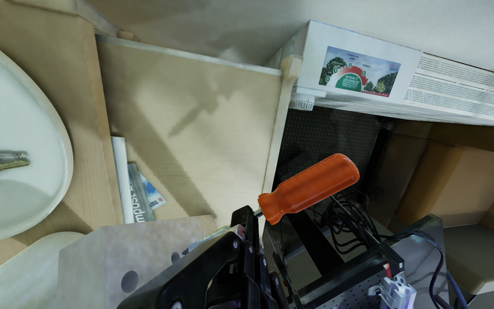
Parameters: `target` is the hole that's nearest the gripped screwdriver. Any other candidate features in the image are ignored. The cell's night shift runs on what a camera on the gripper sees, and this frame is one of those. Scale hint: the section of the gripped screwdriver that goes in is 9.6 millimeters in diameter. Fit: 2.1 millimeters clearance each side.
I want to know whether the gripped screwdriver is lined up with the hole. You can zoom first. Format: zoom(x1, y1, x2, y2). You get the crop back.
zoom(140, 200, 240, 300)
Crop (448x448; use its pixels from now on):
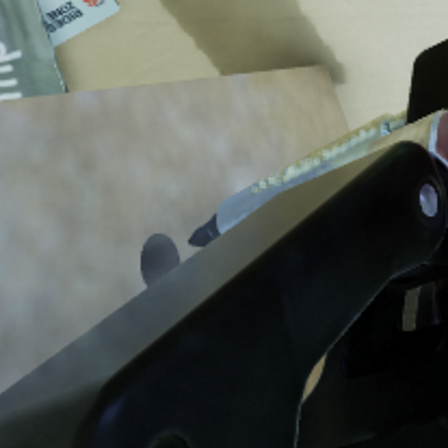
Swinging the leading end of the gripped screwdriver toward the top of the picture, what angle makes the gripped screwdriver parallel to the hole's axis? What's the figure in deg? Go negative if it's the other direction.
-1
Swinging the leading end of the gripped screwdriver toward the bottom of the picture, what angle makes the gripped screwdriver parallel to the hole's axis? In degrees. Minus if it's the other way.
1
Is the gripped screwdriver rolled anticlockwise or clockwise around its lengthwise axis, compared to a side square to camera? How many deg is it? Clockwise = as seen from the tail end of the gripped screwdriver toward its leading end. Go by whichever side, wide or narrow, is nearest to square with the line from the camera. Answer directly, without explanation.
7° anticlockwise
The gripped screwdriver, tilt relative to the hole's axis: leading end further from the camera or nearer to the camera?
further
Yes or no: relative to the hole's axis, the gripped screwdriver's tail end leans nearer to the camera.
yes
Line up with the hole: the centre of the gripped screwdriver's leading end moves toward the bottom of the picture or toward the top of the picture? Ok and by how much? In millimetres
1.2 mm down
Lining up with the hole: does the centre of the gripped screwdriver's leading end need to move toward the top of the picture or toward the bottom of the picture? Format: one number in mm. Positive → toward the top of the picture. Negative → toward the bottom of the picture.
-1.2
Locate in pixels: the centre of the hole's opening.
(161, 264)
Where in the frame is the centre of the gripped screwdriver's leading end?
(189, 242)
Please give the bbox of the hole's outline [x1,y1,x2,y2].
[140, 233, 180, 297]
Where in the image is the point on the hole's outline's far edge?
(179, 254)
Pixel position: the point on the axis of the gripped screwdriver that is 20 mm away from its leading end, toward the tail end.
(254, 207)
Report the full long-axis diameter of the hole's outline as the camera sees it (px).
64
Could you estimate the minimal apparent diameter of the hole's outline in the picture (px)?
40
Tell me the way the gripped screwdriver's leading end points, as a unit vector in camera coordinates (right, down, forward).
[-0.84, 0.52, 0.16]
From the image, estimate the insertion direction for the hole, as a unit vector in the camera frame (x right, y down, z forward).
[-0.87, 0.50, 0.03]
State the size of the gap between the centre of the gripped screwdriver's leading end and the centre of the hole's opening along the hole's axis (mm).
8.5
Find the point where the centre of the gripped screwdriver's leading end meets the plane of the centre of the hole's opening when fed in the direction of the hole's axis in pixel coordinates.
(159, 259)
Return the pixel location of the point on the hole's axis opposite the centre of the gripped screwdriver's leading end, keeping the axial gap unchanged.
(191, 247)
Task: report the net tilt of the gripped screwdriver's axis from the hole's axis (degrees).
8
